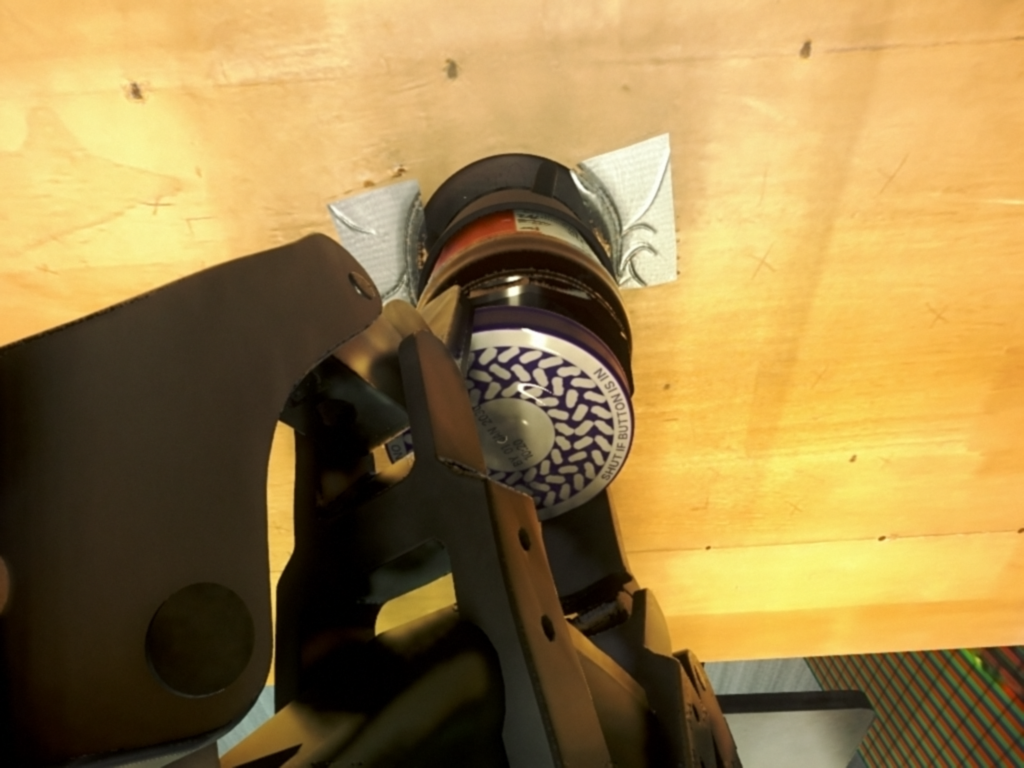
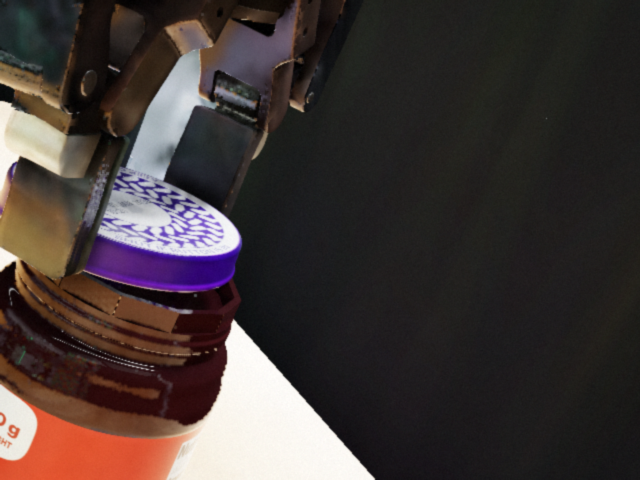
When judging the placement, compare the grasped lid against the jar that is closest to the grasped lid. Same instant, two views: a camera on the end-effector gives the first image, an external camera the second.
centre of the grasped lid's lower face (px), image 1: (508, 417)
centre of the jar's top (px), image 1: (526, 390)
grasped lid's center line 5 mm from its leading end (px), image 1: (508, 428)
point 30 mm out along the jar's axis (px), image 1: (532, 458)
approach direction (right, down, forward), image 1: [-0.02, -0.48, 0.88]
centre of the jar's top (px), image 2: (141, 258)
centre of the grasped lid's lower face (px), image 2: (119, 234)
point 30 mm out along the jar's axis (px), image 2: (183, 160)
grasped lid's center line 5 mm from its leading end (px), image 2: (124, 217)
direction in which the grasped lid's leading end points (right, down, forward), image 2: [-0.36, 0.89, 0.27]
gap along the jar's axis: 0.003 m
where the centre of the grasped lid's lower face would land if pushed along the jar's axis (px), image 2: (114, 245)
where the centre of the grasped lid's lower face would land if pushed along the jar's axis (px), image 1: (508, 410)
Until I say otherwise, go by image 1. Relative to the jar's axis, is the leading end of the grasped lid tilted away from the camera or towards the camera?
towards
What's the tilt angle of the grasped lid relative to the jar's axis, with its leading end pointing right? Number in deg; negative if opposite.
+1
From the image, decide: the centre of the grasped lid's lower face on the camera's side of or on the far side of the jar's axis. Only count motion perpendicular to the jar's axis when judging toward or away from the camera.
far side
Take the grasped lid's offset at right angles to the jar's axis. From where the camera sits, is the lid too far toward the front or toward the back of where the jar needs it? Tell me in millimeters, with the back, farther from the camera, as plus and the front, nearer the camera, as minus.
+6 mm
